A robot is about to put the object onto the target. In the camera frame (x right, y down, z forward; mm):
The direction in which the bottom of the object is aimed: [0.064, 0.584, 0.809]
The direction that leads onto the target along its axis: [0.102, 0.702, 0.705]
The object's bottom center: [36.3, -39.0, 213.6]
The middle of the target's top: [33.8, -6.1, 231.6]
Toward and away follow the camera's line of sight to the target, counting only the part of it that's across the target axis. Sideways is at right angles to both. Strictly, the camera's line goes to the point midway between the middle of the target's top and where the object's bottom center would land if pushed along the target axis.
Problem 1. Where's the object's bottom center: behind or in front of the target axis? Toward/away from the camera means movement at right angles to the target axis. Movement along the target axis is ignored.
behind

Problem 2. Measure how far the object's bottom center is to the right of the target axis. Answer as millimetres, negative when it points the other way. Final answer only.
5

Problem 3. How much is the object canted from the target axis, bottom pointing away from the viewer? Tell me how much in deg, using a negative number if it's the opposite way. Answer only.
9

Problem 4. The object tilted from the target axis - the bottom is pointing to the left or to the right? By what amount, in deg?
3° left
